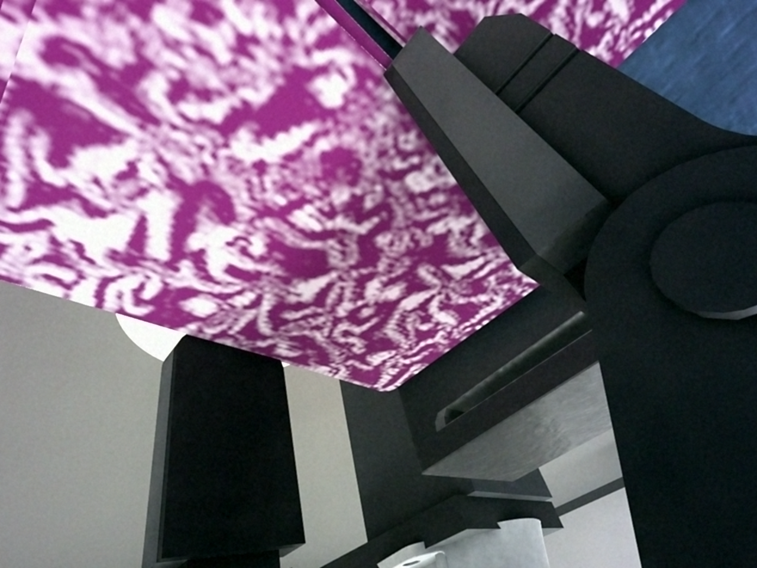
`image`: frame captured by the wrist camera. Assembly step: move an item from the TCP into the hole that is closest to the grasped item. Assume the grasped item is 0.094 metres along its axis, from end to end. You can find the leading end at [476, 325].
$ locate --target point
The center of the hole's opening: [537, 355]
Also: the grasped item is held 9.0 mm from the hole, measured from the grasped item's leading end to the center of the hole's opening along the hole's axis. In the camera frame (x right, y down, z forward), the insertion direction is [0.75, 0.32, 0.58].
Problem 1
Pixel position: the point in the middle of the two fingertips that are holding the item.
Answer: [318, 258]

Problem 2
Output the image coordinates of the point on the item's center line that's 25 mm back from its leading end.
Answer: [402, 290]

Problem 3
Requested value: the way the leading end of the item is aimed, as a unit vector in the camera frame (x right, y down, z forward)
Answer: [0.73, 0.35, 0.59]

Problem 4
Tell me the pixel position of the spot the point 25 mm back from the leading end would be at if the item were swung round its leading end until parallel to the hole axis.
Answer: [399, 293]

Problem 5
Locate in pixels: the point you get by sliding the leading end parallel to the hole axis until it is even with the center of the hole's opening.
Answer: [498, 335]

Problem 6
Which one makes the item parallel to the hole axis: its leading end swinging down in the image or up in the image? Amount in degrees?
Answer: up, 2 degrees

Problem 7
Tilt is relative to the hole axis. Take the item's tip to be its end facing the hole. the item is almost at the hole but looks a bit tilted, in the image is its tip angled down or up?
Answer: its tip is angled down.

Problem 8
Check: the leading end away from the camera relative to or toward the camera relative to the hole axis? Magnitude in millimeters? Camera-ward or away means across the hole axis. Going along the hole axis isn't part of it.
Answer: away, 11.8 mm

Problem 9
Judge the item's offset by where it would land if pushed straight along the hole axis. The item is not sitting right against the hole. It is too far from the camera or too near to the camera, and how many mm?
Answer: Too far from the camera, by 11.8 mm.

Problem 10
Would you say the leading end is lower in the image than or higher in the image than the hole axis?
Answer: higher

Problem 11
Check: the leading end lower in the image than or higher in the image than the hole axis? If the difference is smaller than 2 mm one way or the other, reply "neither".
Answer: neither

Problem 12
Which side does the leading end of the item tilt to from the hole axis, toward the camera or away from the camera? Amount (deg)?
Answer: away, 1 degree
